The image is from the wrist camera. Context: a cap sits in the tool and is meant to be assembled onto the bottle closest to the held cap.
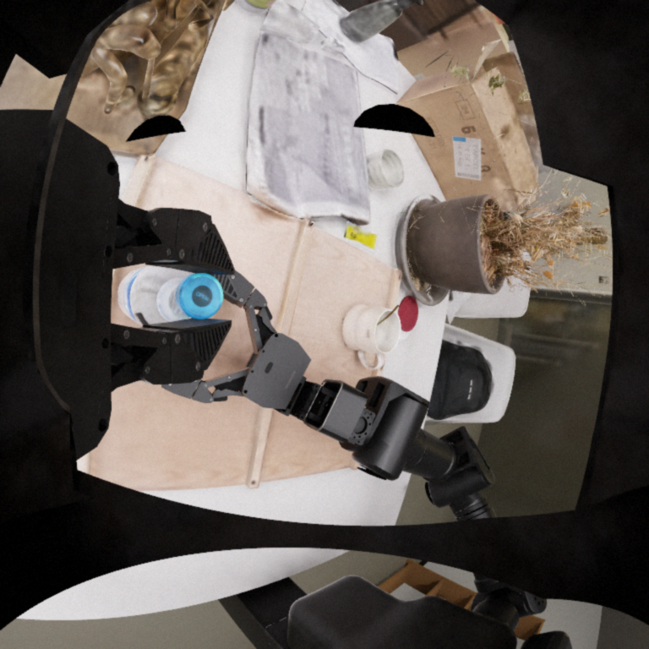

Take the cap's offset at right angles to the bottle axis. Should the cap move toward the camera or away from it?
toward
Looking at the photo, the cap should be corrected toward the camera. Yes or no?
Yes
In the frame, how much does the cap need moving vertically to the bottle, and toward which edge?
5 mm, toward the bottom edge
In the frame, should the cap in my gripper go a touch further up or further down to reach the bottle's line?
down
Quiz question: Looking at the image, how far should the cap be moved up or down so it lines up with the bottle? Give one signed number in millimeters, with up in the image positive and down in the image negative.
-5 mm
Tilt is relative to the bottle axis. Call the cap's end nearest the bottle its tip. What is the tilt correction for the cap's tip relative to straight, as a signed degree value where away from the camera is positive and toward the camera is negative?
-7°
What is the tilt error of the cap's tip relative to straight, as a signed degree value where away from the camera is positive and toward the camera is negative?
+7°
